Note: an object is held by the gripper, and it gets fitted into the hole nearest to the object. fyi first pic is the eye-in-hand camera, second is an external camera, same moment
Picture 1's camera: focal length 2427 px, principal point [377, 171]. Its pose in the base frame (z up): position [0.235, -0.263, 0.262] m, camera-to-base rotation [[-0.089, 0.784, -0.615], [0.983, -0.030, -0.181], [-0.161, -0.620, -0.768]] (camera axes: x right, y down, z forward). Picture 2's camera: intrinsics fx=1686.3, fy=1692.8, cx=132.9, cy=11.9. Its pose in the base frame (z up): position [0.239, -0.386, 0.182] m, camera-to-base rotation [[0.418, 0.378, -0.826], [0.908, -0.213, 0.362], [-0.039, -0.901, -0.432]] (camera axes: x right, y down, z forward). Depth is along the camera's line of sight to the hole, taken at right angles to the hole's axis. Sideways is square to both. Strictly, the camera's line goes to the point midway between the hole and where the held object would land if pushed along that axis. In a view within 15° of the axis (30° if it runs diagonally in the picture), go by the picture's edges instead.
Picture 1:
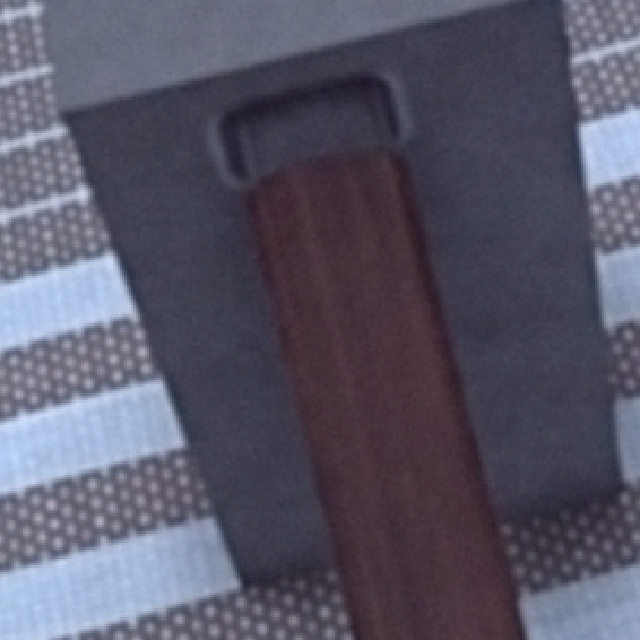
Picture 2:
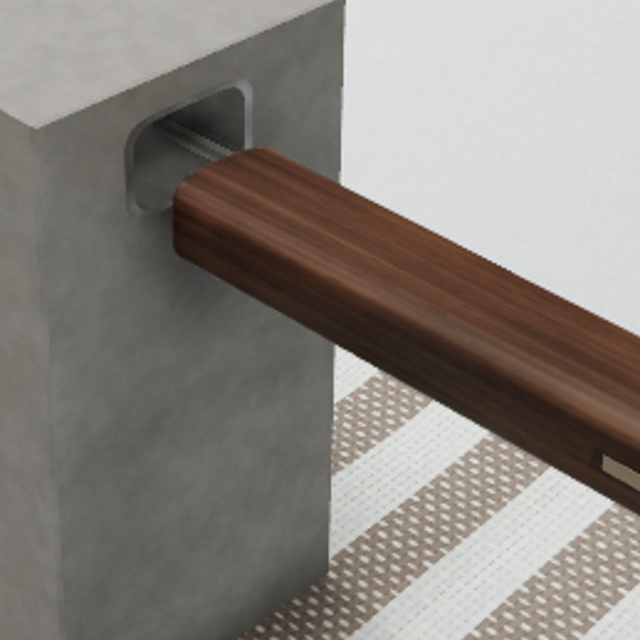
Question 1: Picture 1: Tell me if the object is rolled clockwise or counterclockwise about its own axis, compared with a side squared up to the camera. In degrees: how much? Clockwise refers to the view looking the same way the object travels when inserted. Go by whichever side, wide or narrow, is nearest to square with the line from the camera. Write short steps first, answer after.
Across its leading end, its midline runs from [252, 200] to [399, 165]
Square to the camera, that would run from [253, 200] to [399, 164]
So it's rolled about 1° clockwise
So: Clockwise, 1°

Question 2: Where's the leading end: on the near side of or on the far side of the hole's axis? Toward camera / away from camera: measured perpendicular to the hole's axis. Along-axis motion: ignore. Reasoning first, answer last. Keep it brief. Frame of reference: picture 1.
Picture 1: leading end at [326, 182], hole at [309, 129]
Picture 2: leading end at [210, 194], hole at [190, 147]
Let g be the gap along the axis, d the offset away from picture 1's camera, and s the offset to the right in picture 1
s ≈ 0.4 mm
In picture 1 it looks 5.5 mm out along the axis: 0.75 g + 0.66 d = 5.5
In picture 2 it looks 3.7 mm across the axis (down is positive): 0.77 d - 0.63 s = 3.7
Solving: g = 2.8 mm, d = 5.1 mm
So: Far side

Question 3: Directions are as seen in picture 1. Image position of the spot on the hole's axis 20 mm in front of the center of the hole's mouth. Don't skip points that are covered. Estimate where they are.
[348, 288]

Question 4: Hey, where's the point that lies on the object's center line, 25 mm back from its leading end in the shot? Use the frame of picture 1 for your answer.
[376, 385]

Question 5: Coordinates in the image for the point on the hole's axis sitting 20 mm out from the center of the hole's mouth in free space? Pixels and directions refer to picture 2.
[318, 214]

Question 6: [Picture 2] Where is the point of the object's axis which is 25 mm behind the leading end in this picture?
[374, 282]

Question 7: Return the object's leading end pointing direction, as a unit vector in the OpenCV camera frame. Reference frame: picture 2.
[-0.66, -0.30, 0.69]

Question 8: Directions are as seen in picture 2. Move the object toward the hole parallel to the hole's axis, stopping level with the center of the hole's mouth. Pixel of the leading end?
[193, 184]

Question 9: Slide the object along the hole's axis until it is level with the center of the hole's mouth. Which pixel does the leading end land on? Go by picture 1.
[321, 161]

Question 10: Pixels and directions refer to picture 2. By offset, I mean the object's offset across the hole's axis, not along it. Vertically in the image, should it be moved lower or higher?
Higher

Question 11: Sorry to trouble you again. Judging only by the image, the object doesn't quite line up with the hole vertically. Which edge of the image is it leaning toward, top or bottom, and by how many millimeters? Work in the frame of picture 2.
Bottom, 3.7 mm
